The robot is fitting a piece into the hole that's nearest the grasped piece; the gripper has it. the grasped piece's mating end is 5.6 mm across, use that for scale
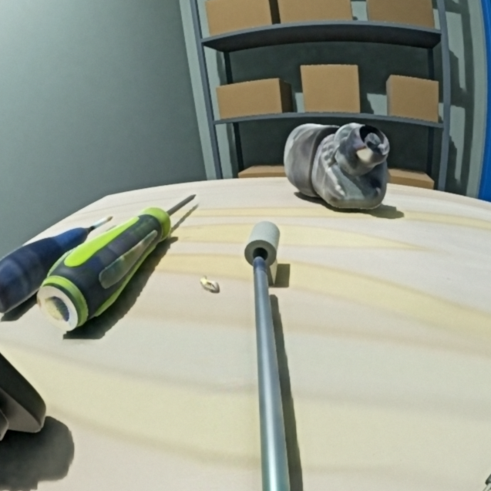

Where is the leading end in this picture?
[258, 260]
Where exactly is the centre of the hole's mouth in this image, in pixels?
[260, 254]
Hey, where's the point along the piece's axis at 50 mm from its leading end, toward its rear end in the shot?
[264, 331]
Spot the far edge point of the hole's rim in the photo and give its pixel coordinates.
[258, 261]
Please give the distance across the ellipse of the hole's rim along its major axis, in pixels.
16 px
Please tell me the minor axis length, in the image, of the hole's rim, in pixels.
14 px
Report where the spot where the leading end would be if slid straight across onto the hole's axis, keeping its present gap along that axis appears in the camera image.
[258, 260]
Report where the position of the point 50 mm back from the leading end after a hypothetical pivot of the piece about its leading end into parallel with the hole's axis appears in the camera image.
[238, 332]
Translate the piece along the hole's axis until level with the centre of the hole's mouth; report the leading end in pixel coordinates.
[260, 254]
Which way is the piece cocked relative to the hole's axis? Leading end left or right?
Left
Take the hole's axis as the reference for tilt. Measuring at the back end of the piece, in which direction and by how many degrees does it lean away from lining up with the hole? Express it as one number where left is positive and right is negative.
-9°
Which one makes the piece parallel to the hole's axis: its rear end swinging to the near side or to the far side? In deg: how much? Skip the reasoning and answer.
Far side, 3 degrees
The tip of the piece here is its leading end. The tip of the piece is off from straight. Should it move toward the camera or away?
toward
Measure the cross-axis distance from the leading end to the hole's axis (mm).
0.0 mm
